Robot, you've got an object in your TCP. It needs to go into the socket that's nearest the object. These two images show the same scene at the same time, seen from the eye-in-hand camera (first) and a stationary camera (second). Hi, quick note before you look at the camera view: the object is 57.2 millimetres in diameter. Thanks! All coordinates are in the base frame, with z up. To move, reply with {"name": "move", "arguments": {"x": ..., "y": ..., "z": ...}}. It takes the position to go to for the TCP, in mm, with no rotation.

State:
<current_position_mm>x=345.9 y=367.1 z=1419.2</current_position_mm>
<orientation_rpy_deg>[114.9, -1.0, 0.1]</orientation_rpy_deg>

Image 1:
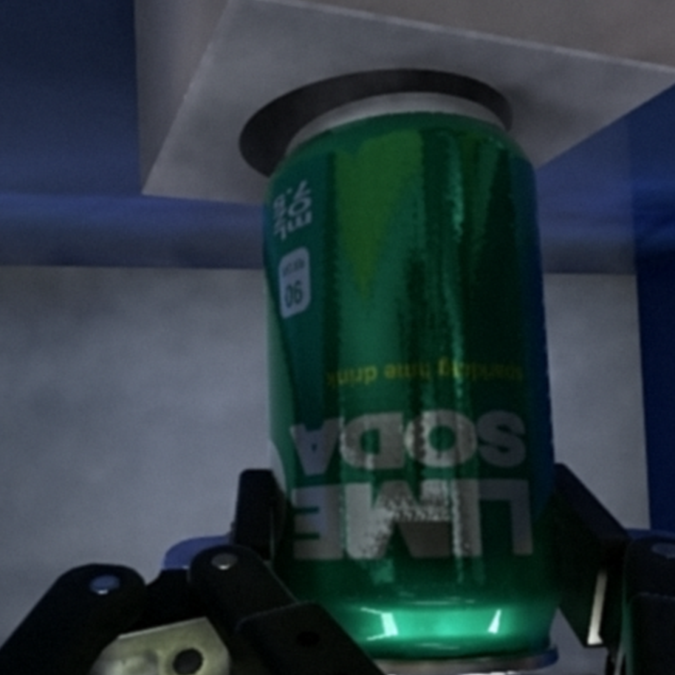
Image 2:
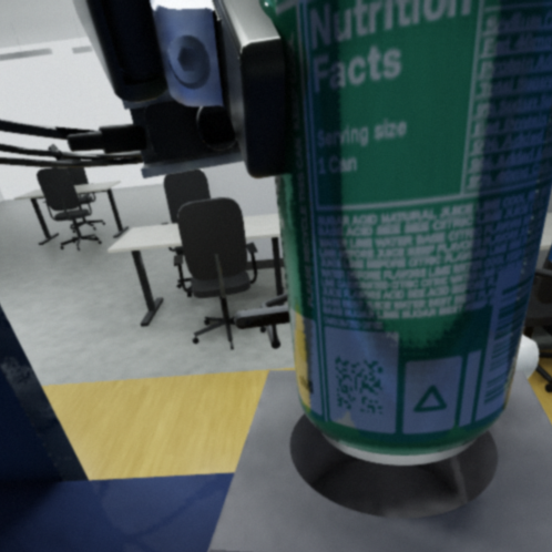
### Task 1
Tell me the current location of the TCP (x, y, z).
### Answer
x=345.9 y=367.1 z=1419.2
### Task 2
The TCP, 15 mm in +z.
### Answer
{"name": "move", "arguments": {"x": 345.9, "y": 367.1, "z": 1434.2}}
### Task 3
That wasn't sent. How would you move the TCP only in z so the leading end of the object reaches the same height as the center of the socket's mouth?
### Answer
{"name": "move", "arguments": {"x": 345.9, "y": 367.1, "z": 1414.3}}
